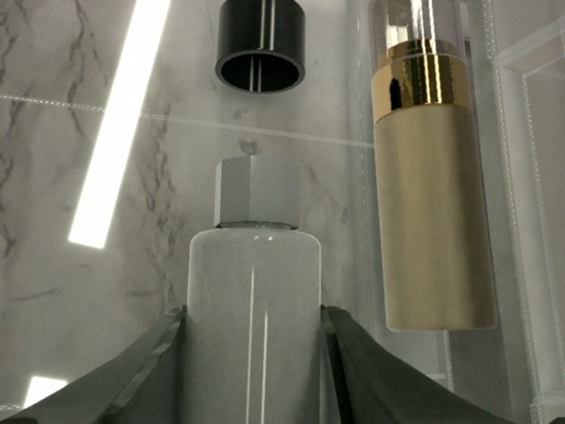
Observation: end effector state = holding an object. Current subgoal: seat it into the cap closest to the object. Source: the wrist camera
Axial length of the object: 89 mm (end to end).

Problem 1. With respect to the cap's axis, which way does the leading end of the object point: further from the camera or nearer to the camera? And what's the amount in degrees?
nearer, 4°
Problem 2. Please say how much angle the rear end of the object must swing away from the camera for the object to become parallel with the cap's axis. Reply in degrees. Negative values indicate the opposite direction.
-4
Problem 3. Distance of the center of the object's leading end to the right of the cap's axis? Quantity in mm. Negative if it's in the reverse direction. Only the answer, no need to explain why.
0.3
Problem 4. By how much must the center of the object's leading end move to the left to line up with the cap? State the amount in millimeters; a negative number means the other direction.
0.3
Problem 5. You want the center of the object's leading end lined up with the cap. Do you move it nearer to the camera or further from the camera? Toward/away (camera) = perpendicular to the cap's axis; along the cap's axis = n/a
further
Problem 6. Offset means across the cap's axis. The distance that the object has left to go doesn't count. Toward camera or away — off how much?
12.8 mm toward the camera.
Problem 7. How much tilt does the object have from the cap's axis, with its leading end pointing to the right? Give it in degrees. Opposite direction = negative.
-1
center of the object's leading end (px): [257, 166]
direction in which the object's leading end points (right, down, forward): [0.02, -0.98, 0.17]
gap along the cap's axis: 34.3 mm
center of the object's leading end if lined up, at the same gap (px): [256, 180]
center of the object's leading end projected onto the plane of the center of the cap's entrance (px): [261, 52]
